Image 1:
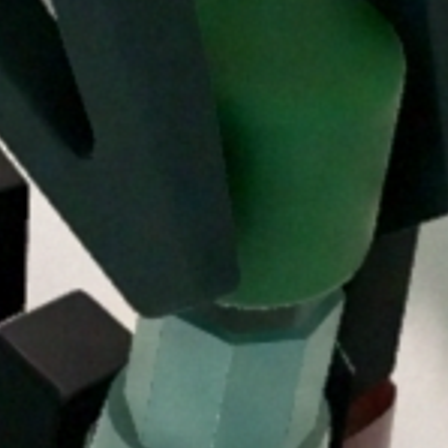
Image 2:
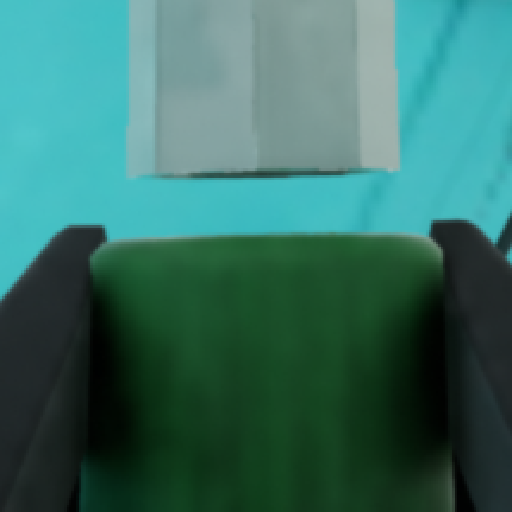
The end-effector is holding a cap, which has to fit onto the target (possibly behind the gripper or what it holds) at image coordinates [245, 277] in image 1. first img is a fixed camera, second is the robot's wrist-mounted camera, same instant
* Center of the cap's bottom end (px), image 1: (242, 230)
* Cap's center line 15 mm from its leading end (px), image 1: (264, 98)
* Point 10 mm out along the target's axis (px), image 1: (262, 193)
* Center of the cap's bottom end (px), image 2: (266, 237)
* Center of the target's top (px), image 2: (263, 174)
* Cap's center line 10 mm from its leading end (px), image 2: (267, 403)
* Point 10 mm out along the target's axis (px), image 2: (265, 333)
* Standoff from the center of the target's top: 4 mm
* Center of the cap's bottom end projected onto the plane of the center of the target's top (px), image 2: (266, 173)
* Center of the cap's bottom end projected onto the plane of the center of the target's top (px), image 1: (235, 264)
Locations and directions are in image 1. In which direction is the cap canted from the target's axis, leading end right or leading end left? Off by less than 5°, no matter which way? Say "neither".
neither
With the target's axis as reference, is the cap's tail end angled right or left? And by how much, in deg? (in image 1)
1° left
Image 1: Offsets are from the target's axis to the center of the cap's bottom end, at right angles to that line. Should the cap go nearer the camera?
Yes
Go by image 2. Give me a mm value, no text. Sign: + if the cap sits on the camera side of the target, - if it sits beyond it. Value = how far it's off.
2
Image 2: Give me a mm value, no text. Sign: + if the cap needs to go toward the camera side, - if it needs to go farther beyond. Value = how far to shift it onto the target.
-2
